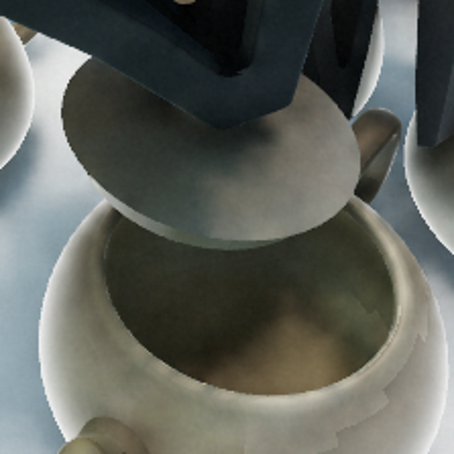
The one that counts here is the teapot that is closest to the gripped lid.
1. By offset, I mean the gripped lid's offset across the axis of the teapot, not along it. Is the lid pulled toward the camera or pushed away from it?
pushed
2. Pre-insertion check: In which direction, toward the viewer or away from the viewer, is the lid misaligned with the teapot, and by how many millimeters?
Away from the viewer, 21 mm
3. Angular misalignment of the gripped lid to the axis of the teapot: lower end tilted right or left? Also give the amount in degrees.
left, 9°
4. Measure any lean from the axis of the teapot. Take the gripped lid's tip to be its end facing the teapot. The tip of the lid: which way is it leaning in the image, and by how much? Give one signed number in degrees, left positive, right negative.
9°
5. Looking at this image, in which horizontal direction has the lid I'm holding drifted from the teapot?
To the left.
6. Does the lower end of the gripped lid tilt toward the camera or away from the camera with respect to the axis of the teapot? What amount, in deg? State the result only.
toward, 3°
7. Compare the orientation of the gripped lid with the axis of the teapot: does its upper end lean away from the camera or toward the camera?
away
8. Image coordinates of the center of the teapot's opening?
[246, 263]
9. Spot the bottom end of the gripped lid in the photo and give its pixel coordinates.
[201, 153]
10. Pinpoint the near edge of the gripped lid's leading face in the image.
[187, 246]
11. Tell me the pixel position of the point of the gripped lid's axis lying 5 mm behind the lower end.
[206, 135]
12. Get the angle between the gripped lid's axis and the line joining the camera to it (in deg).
48°
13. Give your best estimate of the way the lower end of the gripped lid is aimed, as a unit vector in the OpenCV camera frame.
[-0.12, 0.72, 0.69]
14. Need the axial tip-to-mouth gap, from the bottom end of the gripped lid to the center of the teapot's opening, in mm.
7 mm
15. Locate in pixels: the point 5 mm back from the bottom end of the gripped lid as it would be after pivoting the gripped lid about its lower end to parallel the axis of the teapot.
[202, 135]
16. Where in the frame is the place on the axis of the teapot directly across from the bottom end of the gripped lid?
[250, 240]
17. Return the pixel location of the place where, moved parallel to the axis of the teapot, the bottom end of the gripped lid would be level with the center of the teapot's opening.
[199, 176]
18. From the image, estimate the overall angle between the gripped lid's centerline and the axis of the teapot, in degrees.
10°
